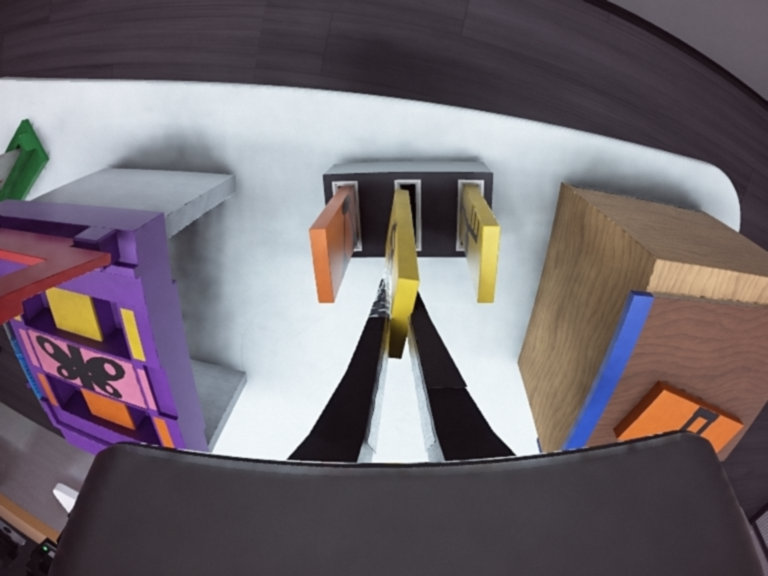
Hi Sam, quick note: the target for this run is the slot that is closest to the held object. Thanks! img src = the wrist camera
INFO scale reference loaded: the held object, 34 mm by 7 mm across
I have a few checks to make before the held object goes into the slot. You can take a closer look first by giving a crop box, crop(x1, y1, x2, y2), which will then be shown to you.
crop(240, 150, 460, 370)
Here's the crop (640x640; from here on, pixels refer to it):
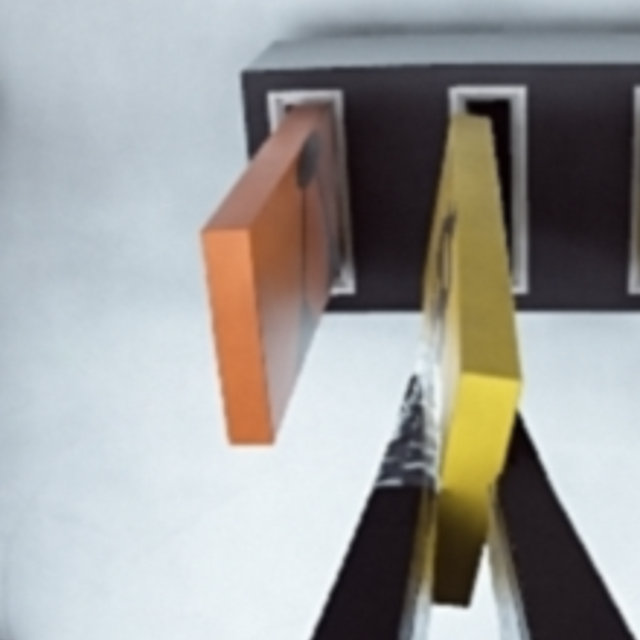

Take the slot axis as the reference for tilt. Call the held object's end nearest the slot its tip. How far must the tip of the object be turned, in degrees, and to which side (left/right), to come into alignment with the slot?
4 degrees, right

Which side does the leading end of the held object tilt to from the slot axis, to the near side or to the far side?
Near side

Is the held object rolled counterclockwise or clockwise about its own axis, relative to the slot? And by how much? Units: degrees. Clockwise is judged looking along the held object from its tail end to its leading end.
Clockwise, 11°

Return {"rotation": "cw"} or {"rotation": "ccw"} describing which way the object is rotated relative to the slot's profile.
{"rotation": "cw"}

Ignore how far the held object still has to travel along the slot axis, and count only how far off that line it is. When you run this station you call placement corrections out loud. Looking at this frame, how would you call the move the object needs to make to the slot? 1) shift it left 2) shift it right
2

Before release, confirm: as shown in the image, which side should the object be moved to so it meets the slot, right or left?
Right

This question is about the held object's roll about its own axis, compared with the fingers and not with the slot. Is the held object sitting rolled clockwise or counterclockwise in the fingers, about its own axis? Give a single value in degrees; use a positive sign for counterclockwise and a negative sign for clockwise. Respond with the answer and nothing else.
-10

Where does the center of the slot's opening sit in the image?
(489, 192)

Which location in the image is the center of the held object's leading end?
(456, 200)

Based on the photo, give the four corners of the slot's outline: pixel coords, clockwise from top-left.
(458, 96), (515, 95), (518, 284), (465, 284)

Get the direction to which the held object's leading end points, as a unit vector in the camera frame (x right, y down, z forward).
[0.02, -0.53, 0.85]

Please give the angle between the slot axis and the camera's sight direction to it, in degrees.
18°

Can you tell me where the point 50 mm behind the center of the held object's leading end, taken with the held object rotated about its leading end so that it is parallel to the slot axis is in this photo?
(439, 309)

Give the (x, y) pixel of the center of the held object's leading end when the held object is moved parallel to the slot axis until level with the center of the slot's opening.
(457, 192)

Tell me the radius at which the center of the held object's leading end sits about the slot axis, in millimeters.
6 mm

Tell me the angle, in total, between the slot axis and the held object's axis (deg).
5°
